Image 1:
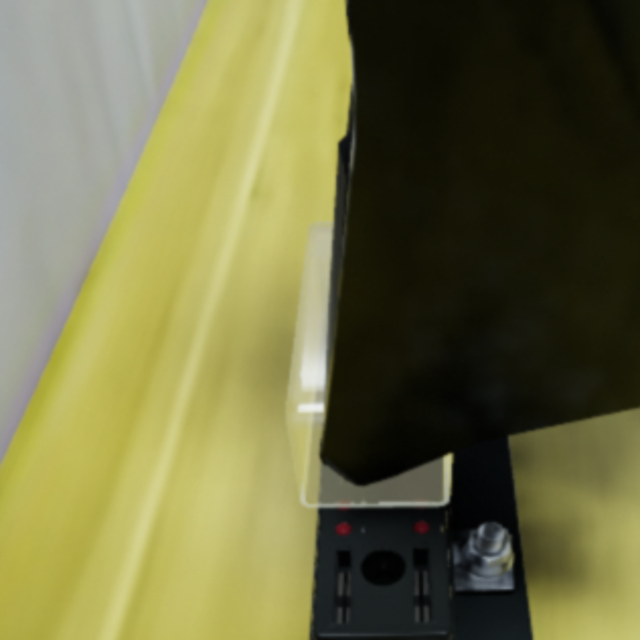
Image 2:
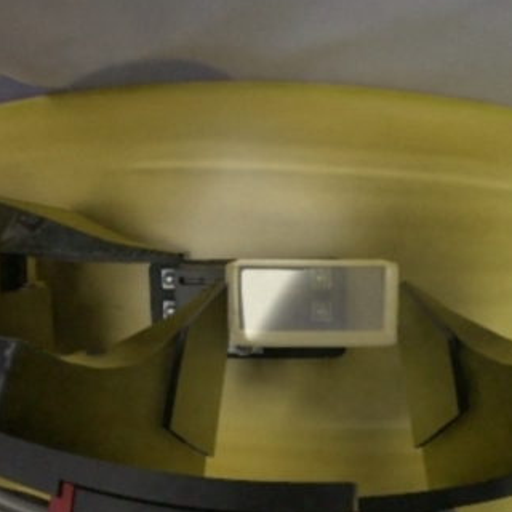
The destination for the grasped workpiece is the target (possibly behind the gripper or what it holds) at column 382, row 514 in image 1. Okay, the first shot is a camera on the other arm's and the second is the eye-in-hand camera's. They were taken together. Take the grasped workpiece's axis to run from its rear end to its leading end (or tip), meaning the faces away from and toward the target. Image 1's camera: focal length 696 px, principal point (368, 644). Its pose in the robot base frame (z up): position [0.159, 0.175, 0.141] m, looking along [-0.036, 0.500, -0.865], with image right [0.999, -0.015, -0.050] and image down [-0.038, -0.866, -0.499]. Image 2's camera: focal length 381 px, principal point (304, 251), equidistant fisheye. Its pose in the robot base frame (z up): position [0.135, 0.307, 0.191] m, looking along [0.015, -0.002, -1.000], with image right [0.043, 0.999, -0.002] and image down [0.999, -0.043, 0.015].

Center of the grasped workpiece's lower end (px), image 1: (377, 399)
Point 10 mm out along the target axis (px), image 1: (380, 482)
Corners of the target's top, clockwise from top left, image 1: (323, 416), (442, 413), (455, 635), (309, 637)
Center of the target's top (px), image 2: (237, 299)
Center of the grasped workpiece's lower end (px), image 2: (311, 297)
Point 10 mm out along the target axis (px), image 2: (233, 302)
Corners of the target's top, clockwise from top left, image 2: (171, 267), (306, 266), (307, 330), (174, 328)
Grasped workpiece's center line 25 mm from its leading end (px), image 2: (312, 306)
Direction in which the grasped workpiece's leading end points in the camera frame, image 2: [0.01, -0.02, 1.00]
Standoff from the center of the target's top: 3.1 mm
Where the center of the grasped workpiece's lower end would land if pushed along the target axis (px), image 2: (311, 296)
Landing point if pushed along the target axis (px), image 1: (378, 409)

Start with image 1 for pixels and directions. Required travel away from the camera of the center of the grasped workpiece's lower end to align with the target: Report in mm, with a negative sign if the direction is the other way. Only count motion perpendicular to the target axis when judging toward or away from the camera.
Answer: -33.0

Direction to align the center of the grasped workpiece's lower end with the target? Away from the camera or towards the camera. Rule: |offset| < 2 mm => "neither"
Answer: Towards
